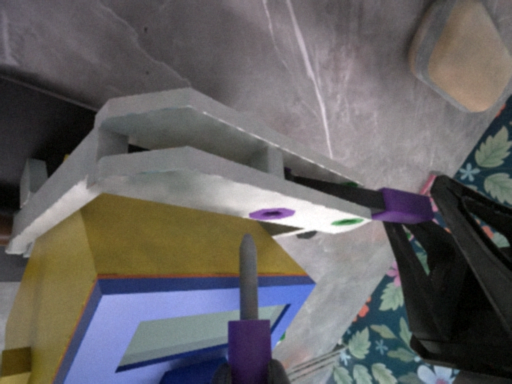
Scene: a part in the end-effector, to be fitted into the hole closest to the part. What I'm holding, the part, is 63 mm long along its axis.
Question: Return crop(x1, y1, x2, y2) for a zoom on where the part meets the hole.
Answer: crop(170, 180, 310, 320)
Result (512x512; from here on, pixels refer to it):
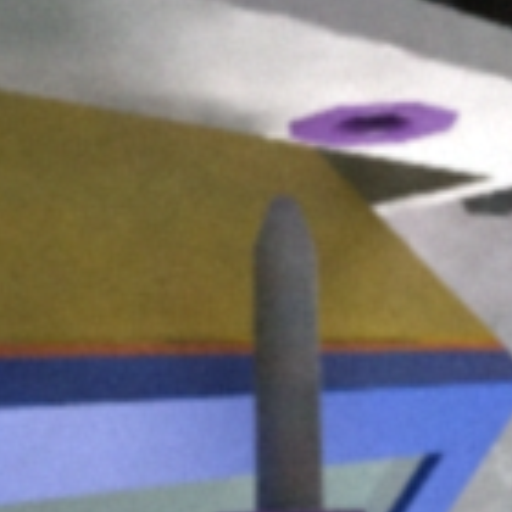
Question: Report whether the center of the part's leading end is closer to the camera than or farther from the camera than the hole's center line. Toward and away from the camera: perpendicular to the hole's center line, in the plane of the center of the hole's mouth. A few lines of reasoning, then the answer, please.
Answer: Leading end at [283, 197], hole at [372, 125]
Gap along the axis ≈ 7.3 mm
Pushed straight in, it lands at [279, 125]
Its miss has a component of 6.9 px closer to the camera
Scale that way ≈ 2.45 px/mm
Offset = 6.9 / 2.45 = 2.8 mm
So: Closer
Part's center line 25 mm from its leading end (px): [288, 473]
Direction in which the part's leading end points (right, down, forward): [-0.03, -0.91, 0.41]
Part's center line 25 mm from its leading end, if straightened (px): [297, 472]
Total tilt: 6 degrees
